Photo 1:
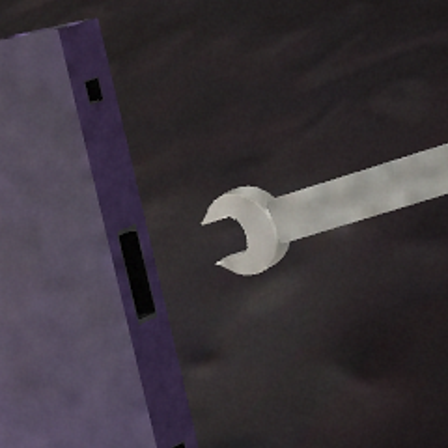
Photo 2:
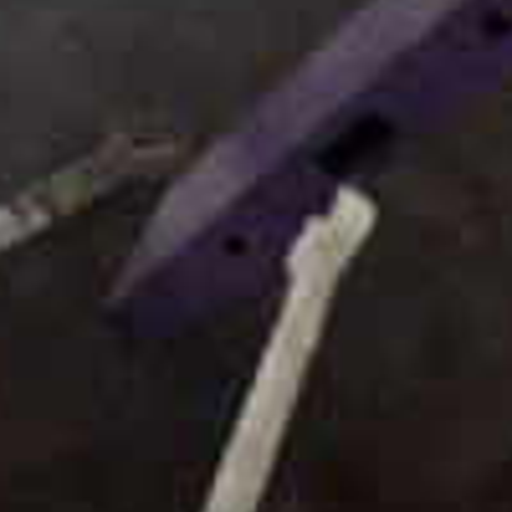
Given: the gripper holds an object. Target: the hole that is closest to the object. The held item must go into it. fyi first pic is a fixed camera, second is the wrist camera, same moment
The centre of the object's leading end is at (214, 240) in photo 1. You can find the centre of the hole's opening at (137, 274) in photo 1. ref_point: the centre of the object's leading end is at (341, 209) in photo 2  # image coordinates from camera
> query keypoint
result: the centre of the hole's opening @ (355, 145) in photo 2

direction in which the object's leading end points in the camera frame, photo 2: [0.25, -0.38, 0.89]

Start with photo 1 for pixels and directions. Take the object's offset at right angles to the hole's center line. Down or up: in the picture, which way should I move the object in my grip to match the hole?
down

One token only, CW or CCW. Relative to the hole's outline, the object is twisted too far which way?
CCW

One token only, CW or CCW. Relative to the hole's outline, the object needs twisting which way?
CW
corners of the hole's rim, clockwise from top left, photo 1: (118, 235), (136, 228), (155, 312), (138, 320)

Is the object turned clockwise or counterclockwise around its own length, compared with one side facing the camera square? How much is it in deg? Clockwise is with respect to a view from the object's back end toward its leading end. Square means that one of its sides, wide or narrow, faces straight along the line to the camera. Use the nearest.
6.7° counterclockwise
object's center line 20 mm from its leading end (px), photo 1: (301, 213)
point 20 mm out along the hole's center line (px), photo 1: (225, 261)

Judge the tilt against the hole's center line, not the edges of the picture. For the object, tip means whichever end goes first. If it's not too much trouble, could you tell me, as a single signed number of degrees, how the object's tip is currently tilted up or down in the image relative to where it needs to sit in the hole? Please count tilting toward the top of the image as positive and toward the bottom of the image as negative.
-7.1°
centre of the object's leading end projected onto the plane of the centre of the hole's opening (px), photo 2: (372, 134)
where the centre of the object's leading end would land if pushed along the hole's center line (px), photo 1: (133, 252)
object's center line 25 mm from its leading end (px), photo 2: (303, 312)

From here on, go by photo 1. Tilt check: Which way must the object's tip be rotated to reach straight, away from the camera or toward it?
The tip must be rotated 1.9° toward the camera.

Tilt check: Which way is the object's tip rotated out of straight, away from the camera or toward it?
The tip is rotated 1.9° away from the camera.

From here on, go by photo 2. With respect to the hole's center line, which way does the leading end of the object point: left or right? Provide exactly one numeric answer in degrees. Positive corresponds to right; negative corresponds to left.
-1.8

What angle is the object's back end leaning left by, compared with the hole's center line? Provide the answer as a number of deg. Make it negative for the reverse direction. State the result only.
-1.8

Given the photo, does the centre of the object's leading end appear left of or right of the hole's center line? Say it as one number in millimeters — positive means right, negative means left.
2

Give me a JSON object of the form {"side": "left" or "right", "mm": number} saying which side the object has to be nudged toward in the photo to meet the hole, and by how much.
{"side": "left", "mm": 2}
